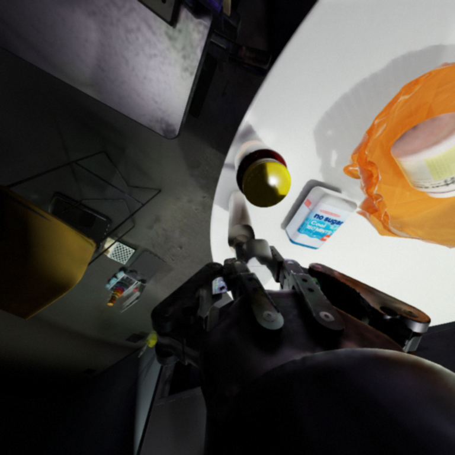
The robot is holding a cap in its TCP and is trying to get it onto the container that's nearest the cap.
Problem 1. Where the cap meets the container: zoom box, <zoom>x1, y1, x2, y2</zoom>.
<zoom>200, 200, 300, 300</zoom>
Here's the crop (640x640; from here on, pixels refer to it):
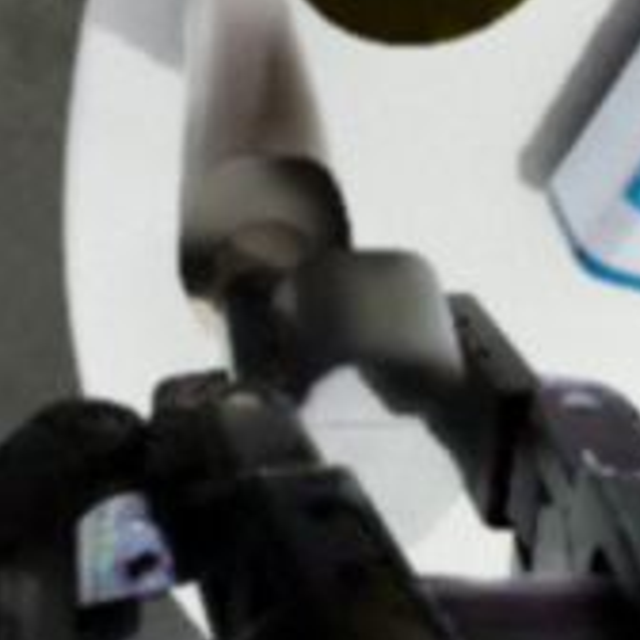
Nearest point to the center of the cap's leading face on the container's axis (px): [274, 347]
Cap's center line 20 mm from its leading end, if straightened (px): [369, 451]
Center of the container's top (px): [270, 306]
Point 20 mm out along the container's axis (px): [279, 395]
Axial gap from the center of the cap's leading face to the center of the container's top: 9.8 mm

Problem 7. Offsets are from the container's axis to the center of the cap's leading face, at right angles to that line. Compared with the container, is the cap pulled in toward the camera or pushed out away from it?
Pushed out

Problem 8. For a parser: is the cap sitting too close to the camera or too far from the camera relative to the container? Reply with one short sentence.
It is too far from the camera.
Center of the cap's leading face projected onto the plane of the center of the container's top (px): [343, 310]
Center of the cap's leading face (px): [351, 352]

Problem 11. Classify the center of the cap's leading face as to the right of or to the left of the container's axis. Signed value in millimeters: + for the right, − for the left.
+12.2
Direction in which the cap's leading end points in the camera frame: [-0.01, -0.60, 0.80]
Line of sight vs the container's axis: 43°

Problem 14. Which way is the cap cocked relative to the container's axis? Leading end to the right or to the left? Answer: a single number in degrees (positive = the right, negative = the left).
-1
